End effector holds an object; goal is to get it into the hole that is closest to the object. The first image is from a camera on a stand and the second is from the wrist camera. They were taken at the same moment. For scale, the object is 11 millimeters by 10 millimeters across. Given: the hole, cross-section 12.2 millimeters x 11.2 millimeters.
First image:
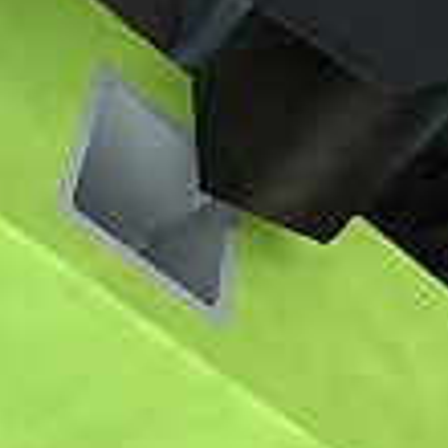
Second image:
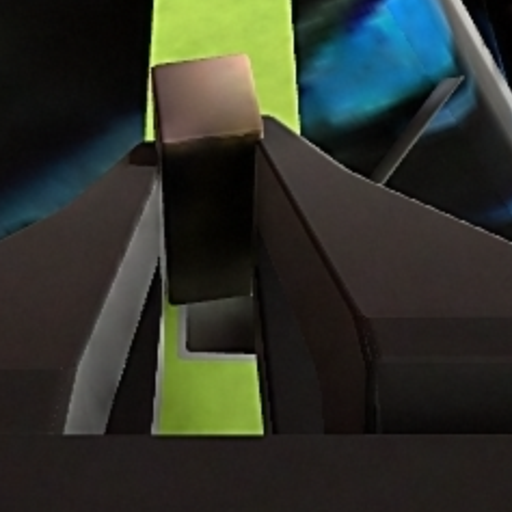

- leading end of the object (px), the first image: [255, 162]
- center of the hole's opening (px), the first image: [159, 190]
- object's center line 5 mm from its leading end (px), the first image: [301, 111]
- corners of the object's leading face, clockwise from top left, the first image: [187, 77], [307, 134], [328, 251], [194, 195]
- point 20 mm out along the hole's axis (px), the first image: [401, 0]
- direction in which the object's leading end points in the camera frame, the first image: [-0.61, 0.71, 0.35]
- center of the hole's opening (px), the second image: [234, 312]
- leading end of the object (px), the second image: [205, 264]
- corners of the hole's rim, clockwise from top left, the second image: [187, 273], [279, 275], [283, 355], [185, 352]
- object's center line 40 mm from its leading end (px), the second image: [205, 97]
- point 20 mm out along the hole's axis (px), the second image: [240, 214]
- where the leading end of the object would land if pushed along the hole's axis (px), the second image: [205, 280]
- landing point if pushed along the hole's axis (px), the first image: [217, 191]

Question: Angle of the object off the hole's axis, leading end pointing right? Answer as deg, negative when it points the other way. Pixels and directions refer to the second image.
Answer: 1

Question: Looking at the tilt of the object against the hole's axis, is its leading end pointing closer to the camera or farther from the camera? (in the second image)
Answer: farther

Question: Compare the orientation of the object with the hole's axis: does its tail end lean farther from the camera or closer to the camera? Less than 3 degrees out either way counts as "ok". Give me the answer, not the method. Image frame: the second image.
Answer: closer

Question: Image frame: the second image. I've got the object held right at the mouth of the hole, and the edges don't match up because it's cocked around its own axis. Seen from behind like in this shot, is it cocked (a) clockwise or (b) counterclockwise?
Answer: b

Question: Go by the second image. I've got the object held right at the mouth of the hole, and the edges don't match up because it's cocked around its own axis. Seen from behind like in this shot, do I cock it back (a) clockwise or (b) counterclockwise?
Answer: a

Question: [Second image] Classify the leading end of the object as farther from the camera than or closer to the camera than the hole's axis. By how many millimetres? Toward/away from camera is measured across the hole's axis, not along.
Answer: farther, 4.3 mm

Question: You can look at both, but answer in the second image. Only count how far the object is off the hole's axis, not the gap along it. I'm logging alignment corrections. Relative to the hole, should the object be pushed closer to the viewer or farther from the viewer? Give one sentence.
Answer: It should be pushed closer to the viewer.

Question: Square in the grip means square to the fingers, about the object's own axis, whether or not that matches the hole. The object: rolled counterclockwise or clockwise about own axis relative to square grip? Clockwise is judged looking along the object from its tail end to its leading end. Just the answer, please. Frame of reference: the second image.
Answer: counterclockwise

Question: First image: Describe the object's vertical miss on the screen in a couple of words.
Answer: Too far down
